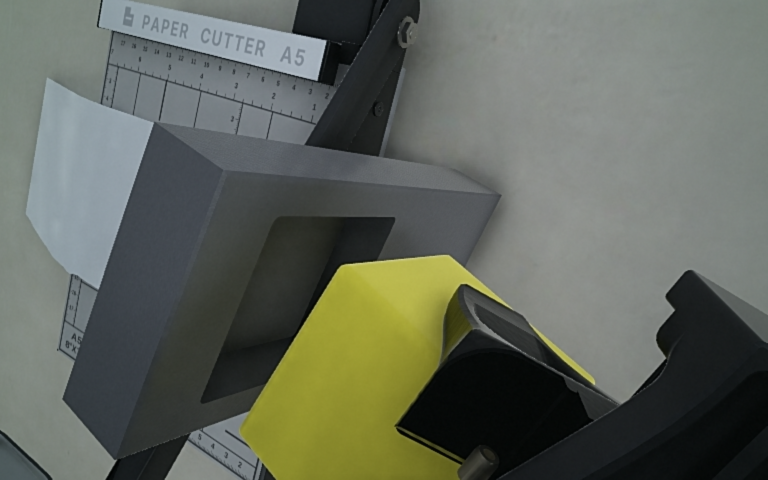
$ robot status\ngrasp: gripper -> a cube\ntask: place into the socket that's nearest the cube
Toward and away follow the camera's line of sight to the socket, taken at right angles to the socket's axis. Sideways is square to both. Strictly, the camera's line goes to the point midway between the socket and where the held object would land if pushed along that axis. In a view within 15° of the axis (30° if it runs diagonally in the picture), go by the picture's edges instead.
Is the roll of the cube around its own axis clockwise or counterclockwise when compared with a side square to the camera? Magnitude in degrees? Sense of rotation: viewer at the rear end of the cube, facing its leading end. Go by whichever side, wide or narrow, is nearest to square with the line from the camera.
30° counterclockwise

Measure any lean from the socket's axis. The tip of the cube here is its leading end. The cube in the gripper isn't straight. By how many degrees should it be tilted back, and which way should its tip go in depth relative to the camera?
4°, tip away from the camera

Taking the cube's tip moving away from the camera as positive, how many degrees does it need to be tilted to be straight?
4°

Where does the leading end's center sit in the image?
[349, 334]

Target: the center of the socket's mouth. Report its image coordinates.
[306, 302]

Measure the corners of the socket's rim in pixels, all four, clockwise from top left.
[275, 216], [397, 217], [328, 363], [198, 405]

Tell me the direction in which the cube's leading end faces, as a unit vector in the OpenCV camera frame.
[-0.69, -0.61, 0.40]
